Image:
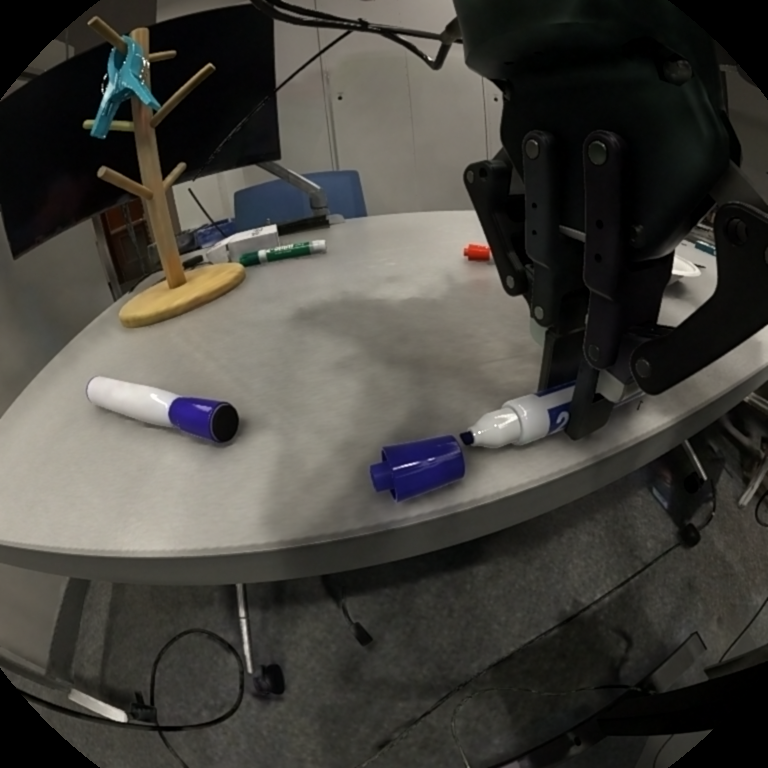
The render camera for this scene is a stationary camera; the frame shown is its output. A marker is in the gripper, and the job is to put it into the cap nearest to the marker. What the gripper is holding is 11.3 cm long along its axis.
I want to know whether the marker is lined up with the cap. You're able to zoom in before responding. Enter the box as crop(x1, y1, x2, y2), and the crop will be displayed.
crop(420, 380, 550, 510)
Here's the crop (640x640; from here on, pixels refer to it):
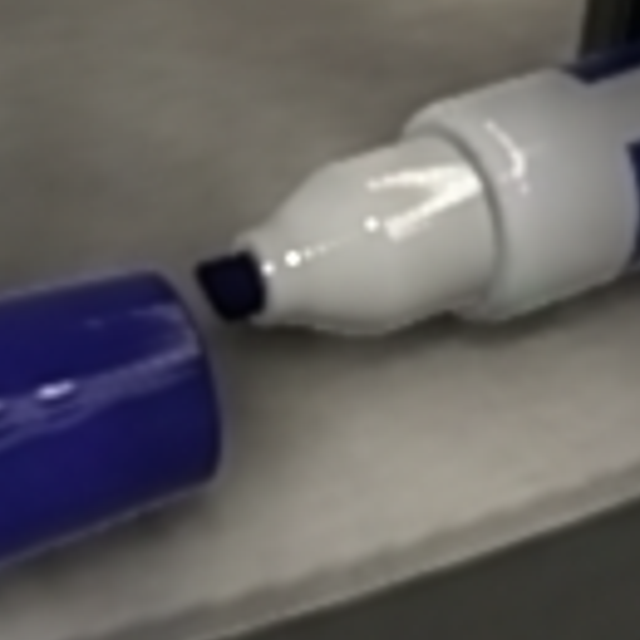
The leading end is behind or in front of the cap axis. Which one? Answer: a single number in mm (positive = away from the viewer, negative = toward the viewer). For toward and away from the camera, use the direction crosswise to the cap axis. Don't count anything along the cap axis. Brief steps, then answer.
Leading end at (195, 292), cap at (174, 377)
Gap along the axis ≈ 4.6 mm
Pushed straight in, it lands at (136, 309)
Its miss has a component of 18.3 px away from the viewer
Scale that way ≈ 4.62 px/mm
Offset = 18.3 / 4.62 = 4.0 mm
Final answer: 4.0
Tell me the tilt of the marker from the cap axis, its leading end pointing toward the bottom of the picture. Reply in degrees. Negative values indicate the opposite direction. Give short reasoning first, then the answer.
Leading end at (195, 292)
30 mm back along its center line: (537, 183)
If it were straight, that would be at (538, 187)
The difference has a component of 5.0 px toward the top of the picture
At about 12.86 px/mm, that's 5.0 / 12.86 = 0.4 mm
Its rear end leans asin(0.4 / 30) = 1° that way, so its leading end points toward the bottom of the picture
Final answer: 1
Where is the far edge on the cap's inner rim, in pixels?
(144, 383)
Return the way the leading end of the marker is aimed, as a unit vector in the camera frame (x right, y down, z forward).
[-0.96, 0.22, -0.17]
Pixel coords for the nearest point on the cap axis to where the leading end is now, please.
(235, 358)
